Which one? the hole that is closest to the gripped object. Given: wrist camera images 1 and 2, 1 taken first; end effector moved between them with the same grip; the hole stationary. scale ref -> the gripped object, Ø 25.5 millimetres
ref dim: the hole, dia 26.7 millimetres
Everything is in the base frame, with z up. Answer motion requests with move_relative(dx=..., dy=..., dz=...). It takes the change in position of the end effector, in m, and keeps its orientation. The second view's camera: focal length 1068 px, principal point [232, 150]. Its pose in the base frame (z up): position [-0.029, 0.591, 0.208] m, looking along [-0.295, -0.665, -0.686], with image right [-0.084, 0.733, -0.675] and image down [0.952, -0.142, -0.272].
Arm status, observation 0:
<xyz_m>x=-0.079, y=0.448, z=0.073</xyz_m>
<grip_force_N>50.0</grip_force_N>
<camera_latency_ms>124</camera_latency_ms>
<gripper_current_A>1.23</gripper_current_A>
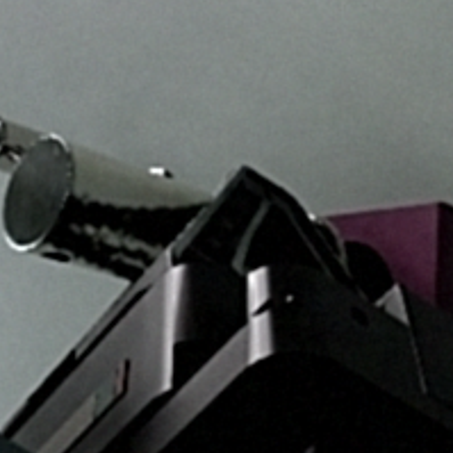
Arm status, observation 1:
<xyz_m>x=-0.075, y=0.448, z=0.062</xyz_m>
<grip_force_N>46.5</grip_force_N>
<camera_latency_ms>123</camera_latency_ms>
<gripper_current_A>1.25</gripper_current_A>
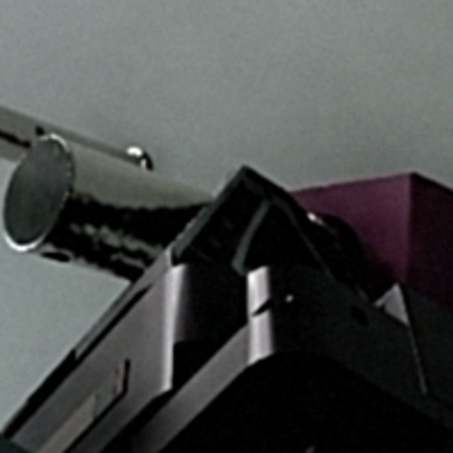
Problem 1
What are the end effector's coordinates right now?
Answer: x=-0.075, y=0.448, z=0.062
